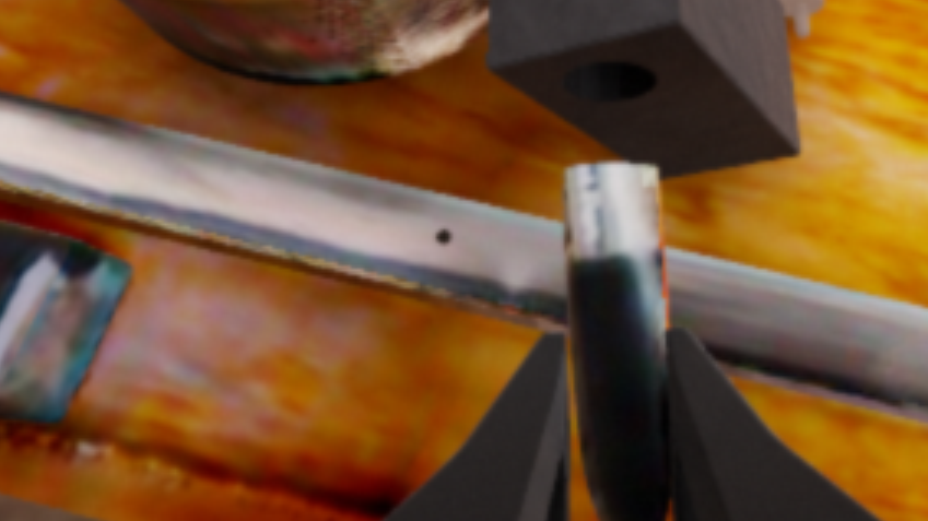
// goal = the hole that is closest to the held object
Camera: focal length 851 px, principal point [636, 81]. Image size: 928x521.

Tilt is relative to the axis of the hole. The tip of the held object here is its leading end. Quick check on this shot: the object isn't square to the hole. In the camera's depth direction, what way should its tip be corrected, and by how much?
Away from the camera, 10°
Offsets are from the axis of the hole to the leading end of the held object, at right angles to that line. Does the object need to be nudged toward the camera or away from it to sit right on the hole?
Away from it
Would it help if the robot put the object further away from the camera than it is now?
Yes
